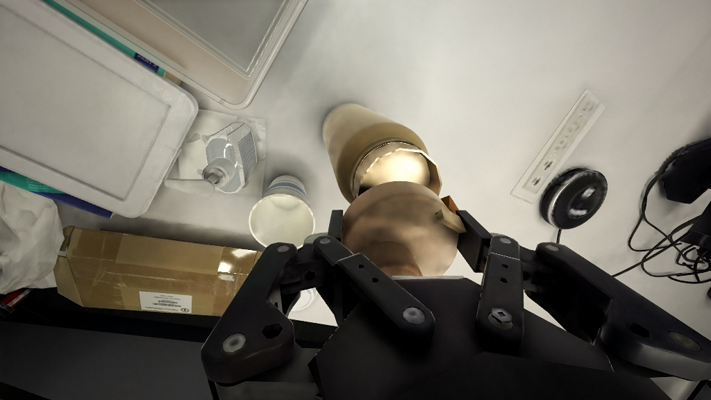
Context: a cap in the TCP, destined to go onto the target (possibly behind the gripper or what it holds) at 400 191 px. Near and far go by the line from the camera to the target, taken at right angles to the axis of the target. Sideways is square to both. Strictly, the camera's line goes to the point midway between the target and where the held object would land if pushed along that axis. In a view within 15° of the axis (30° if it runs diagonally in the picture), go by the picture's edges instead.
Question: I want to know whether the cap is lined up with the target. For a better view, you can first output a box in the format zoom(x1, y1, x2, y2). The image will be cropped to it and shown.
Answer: zoom(280, 90, 490, 300)
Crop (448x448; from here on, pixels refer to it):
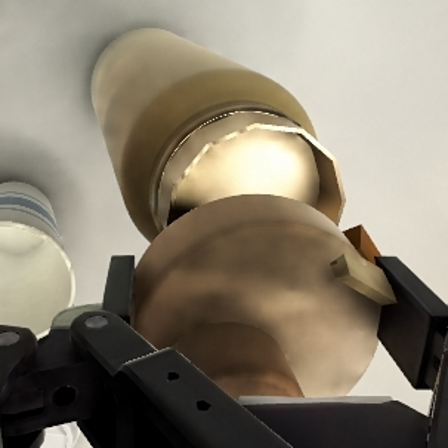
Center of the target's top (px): (257, 216)

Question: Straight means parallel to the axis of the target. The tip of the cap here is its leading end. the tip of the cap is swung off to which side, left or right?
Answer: right

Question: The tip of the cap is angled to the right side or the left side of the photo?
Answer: It is angled to the right side.
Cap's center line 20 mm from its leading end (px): (259, 338)

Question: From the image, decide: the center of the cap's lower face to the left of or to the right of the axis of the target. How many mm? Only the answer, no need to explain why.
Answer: 20.9 mm left

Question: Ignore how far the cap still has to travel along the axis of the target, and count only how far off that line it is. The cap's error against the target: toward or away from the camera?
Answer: Away

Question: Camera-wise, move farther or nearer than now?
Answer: Nearer

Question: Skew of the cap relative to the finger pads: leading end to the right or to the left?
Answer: Left
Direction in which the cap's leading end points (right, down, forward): [-0.09, -0.39, 0.92]

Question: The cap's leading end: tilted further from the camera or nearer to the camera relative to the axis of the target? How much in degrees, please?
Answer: 5° further
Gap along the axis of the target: 26.9 mm
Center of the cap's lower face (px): (243, 303)
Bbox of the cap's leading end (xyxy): [126, 192, 357, 398]
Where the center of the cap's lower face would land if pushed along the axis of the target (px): (220, 264)
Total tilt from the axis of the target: 6°
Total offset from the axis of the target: 22.3 mm
